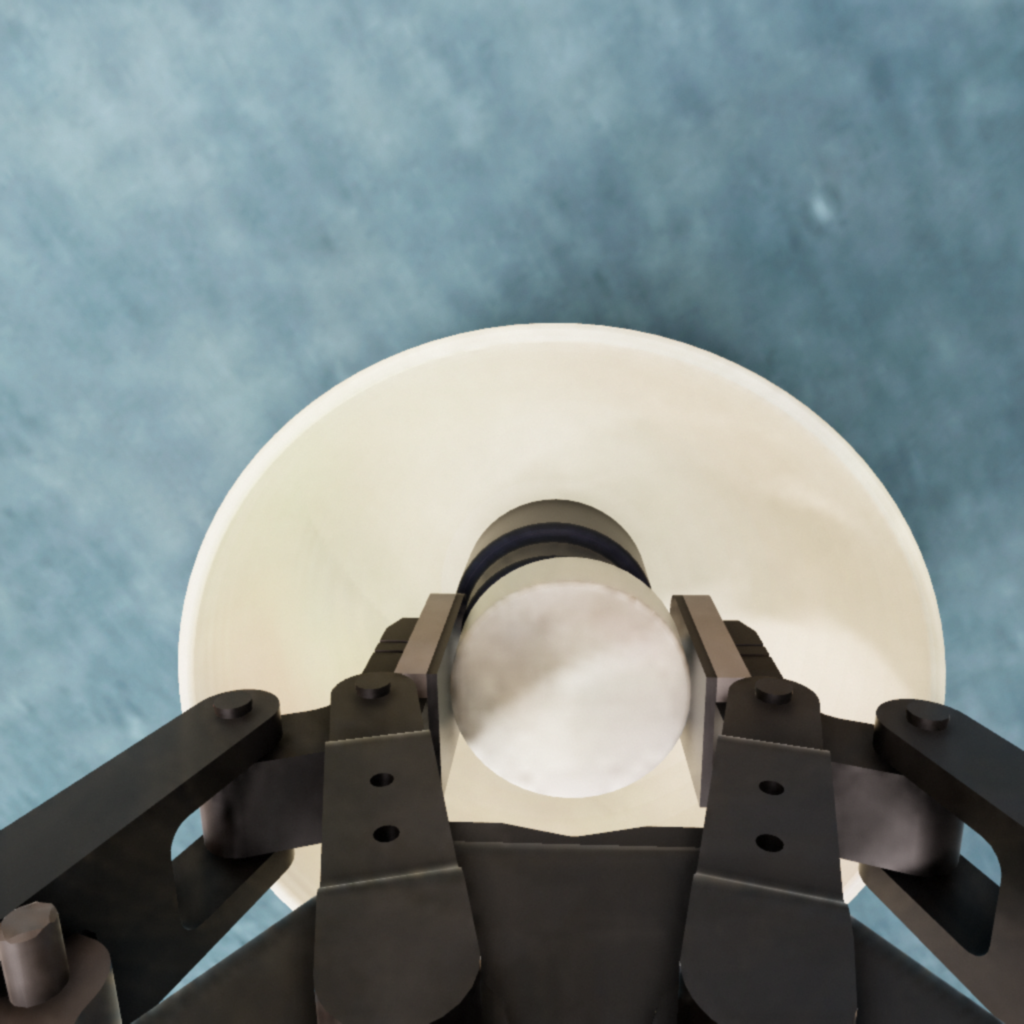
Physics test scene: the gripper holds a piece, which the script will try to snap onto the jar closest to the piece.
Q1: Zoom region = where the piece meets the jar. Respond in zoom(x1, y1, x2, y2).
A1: zoom(380, 430, 790, 840)
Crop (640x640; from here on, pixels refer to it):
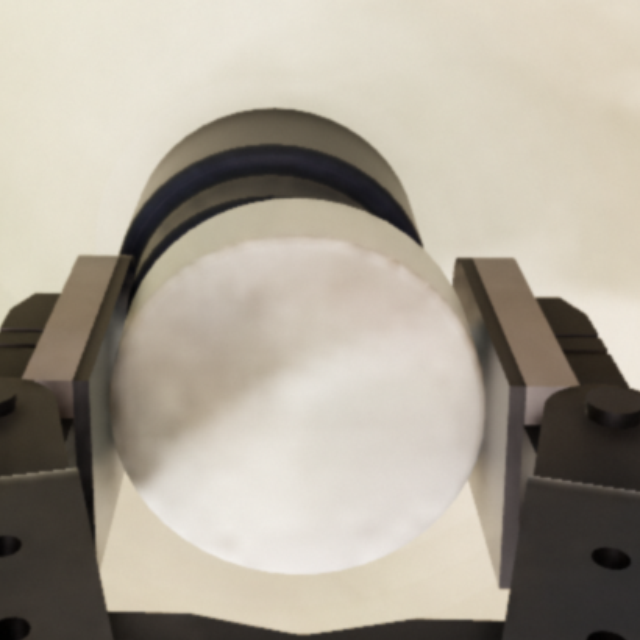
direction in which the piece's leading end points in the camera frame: [0.06, -0.27, 0.96]
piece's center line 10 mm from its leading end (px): [296, 402]
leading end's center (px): [295, 360]
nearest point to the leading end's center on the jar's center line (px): [269, 349]

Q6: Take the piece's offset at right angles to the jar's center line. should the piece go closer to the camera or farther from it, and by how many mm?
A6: closer to the camera, 1.4 mm

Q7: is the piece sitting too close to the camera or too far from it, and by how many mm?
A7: too far from the camera, 1.4 mm

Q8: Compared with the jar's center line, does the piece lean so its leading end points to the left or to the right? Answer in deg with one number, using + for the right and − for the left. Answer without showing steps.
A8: 0
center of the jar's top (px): [270, 341]

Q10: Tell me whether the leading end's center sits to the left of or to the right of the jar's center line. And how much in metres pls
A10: right, 0.0029 m

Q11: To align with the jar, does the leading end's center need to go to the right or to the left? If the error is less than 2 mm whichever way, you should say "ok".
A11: left
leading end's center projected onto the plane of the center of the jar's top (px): [294, 353]
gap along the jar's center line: 0.0019 m
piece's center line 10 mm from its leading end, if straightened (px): [295, 403]
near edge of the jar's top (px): [270, 203]
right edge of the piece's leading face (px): [471, 363]
